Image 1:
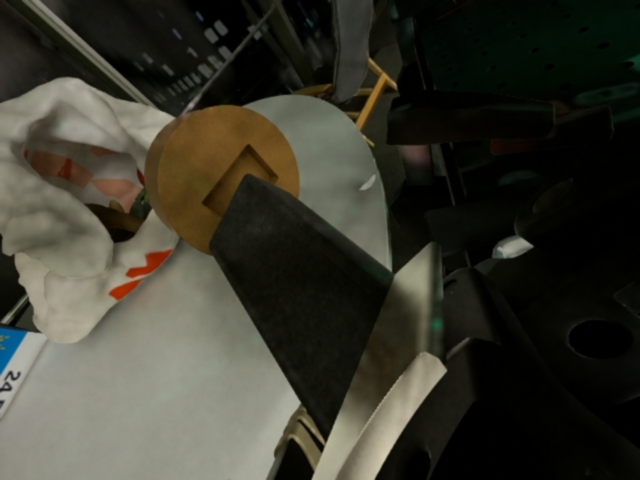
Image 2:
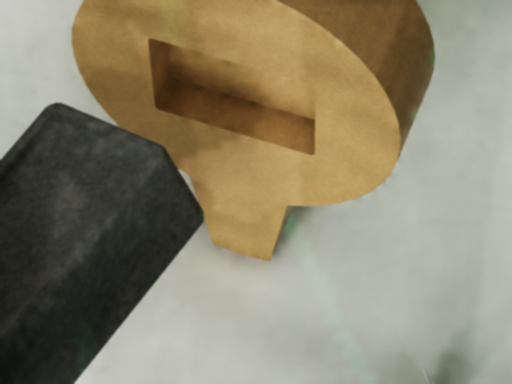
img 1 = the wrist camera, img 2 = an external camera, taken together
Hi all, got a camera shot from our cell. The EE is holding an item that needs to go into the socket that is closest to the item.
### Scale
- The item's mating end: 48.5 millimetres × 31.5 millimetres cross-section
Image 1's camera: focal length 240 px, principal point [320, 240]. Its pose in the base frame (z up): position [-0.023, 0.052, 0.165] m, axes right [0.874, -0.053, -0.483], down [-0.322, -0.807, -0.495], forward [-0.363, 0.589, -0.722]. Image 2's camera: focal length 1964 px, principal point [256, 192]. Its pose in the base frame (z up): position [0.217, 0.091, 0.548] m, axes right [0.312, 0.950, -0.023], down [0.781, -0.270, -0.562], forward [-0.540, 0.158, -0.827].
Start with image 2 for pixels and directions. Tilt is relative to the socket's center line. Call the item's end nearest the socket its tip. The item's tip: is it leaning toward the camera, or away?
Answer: toward

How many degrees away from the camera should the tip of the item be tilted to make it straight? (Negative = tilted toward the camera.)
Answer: 12°

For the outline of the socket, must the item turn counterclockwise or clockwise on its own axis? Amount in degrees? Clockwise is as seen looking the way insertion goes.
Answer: clockwise, 19°

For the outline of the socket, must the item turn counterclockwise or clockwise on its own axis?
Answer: clockwise

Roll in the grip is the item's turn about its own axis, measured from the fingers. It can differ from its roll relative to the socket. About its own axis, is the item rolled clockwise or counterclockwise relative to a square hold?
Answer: counterclockwise

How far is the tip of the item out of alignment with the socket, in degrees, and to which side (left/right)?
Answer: 12 degrees, right
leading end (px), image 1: [248, 217]
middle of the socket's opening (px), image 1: [244, 188]
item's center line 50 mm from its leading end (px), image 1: [294, 267]
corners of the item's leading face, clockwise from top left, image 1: [243, 172], [286, 192], [252, 251], [207, 243]
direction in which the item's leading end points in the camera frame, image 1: [-0.61, -0.53, 0.59]
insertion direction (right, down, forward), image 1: [-0.71, -0.26, 0.65]
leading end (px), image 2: [131, 155]
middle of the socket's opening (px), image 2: [232, 97]
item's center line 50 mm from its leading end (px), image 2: [22, 287]
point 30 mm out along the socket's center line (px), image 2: [194, 176]
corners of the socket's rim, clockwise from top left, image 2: [147, 37], [315, 86], [314, 156], [155, 108]
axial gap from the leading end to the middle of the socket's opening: 31 mm
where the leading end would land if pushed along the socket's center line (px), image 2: [172, 74]
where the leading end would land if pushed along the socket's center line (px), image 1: [225, 208]

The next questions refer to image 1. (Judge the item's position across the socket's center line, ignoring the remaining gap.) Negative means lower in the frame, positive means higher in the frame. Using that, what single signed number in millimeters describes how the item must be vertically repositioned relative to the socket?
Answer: +16 mm

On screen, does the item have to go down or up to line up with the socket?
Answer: Up
